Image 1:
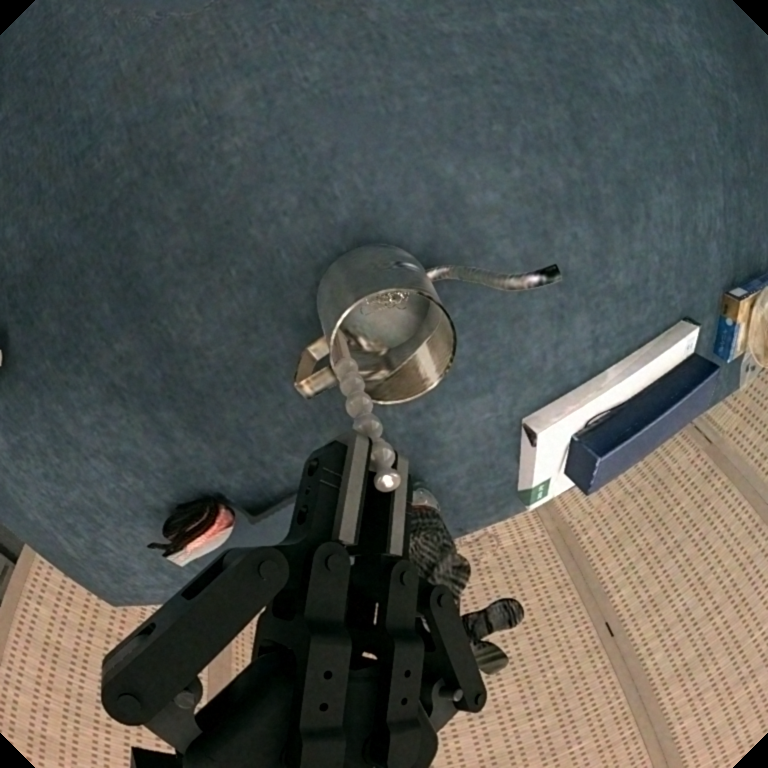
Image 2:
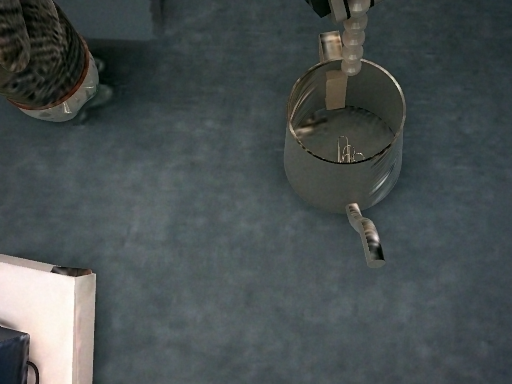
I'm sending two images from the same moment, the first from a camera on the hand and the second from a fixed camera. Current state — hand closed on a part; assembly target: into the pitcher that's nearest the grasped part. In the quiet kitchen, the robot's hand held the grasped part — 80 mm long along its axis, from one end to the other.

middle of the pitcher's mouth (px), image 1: (394, 350)
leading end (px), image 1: (346, 366)
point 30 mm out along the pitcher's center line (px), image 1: (407, 383)
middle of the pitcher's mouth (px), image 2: (345, 109)
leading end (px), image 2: (351, 67)
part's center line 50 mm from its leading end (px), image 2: (355, 22)
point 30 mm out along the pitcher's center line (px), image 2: (347, 82)
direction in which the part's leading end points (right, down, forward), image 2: [0.14, 0.18, 0.97]
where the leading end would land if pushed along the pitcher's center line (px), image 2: (351, 68)
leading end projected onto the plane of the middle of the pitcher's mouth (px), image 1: (345, 365)
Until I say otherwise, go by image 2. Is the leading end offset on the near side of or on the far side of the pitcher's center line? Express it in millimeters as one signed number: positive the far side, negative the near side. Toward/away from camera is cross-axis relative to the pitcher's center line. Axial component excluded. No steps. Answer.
24.9
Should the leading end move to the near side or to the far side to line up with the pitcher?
near side
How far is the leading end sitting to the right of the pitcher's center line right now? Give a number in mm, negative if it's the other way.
1.4
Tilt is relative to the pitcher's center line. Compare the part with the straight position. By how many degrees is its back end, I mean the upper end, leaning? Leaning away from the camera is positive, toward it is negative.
-6°
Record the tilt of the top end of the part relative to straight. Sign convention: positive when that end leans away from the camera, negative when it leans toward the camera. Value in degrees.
-6°
